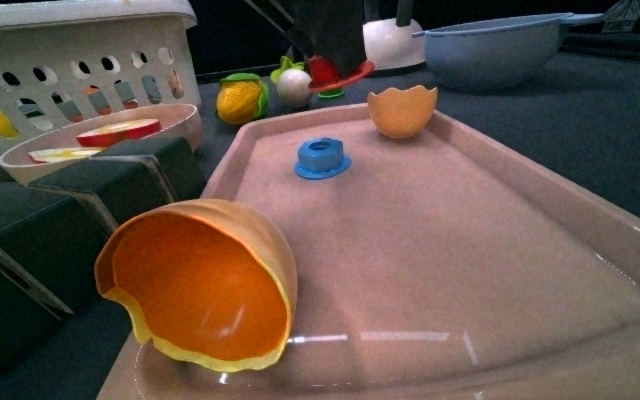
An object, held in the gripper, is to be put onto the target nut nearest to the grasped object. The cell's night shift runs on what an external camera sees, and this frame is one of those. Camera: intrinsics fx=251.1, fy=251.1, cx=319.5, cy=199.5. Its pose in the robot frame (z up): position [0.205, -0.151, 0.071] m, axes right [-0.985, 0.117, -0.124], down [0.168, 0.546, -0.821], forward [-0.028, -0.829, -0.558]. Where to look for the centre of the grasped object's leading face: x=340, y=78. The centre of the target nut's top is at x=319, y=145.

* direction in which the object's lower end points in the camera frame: [0.31, 0.76, 0.57]
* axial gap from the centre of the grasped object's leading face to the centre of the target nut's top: 32.4 mm
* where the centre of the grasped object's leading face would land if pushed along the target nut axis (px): x=345, y=139
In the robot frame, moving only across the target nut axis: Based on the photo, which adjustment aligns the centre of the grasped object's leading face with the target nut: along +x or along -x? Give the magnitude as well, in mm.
15.1 mm +x
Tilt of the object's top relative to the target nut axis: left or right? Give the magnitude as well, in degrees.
11° left
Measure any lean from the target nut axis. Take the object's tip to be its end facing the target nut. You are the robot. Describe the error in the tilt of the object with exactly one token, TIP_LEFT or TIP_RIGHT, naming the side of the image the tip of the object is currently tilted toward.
TIP_RIGHT
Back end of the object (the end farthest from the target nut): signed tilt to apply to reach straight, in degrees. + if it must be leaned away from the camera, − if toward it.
3°
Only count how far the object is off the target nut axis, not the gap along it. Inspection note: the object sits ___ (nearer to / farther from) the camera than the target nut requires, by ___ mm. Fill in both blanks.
Farther from, 4.0 mm
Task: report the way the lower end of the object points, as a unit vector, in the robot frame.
[-0.19, -0.02, -0.98]
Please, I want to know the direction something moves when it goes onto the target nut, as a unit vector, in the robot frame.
[0.00, 0.00, -1.00]
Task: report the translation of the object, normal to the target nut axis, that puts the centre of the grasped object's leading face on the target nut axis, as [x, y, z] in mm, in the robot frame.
[15.1, 2.1, 0.0]
